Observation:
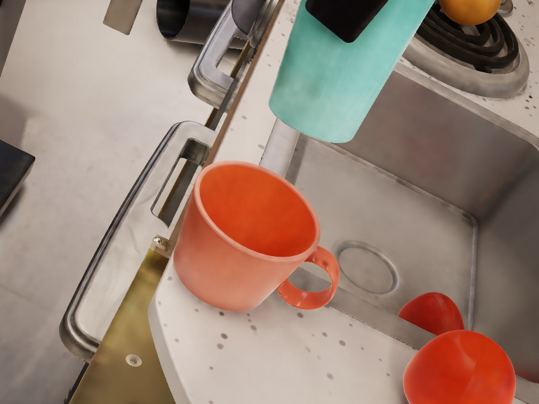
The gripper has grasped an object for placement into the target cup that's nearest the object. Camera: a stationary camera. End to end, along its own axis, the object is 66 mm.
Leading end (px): (310, 120)
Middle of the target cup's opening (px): (259, 208)
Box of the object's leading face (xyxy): [267, 97, 352, 144]
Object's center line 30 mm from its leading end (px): (339, 53)
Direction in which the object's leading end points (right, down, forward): [-0.37, 0.83, 0.42]
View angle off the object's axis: 70°
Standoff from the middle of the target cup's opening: 46 mm
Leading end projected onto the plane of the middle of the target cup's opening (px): (261, 200)

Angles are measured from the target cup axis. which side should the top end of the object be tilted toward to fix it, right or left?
right

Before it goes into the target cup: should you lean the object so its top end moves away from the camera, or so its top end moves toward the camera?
toward

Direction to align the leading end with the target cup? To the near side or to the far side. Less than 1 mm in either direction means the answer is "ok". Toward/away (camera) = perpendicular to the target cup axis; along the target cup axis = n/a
Near side
